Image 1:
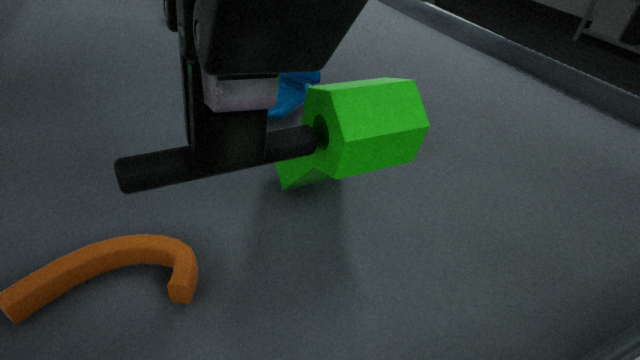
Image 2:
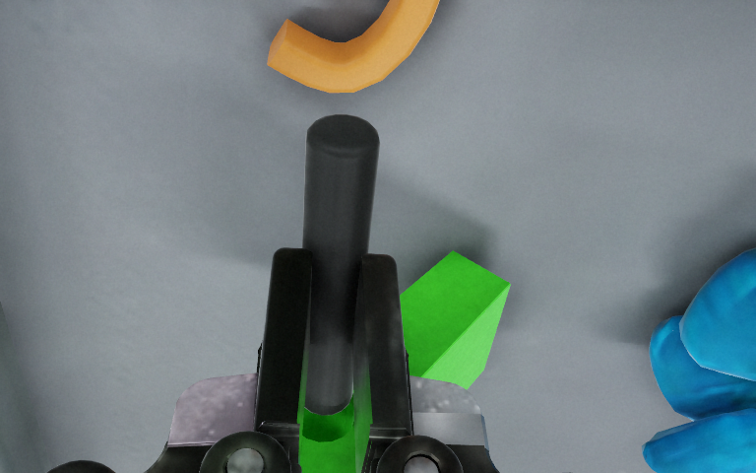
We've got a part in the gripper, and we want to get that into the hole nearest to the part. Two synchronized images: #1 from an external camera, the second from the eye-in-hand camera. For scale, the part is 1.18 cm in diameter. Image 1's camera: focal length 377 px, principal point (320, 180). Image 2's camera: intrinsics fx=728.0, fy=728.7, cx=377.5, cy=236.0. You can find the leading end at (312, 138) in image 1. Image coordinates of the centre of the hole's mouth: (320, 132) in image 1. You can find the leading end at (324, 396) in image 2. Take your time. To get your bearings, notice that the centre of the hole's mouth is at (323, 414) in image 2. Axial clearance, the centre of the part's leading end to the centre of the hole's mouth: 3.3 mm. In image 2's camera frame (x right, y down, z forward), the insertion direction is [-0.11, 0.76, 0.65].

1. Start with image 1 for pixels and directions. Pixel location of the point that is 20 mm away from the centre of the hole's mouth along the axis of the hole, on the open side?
(271, 141)
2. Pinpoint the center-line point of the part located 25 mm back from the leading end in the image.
(249, 151)
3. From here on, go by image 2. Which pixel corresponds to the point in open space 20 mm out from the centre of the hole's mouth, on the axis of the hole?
(328, 354)
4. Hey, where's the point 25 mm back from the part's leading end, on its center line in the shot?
(330, 316)
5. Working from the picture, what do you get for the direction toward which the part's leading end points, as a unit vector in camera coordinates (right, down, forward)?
[-0.09, 0.76, 0.64]
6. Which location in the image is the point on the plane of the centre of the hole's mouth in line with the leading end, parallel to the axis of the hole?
(323, 405)
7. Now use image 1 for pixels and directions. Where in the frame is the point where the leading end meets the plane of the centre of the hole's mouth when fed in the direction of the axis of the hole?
(319, 137)
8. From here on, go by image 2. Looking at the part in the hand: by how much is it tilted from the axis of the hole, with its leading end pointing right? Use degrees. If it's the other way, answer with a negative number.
1
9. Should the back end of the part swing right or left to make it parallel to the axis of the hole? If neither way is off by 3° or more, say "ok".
ok
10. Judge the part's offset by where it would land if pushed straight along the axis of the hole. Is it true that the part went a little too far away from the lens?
Yes
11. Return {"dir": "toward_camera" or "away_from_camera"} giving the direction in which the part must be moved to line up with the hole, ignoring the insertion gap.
{"dir": "toward_camera"}
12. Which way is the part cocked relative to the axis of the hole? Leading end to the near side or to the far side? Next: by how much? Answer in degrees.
near side, 1°
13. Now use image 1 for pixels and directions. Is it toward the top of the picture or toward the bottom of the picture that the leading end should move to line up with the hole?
up
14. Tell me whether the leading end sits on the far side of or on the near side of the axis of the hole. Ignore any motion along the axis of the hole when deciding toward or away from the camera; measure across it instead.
far side
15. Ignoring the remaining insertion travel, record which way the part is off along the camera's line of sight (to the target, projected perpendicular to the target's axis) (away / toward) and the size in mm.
Away, 1.4 mm
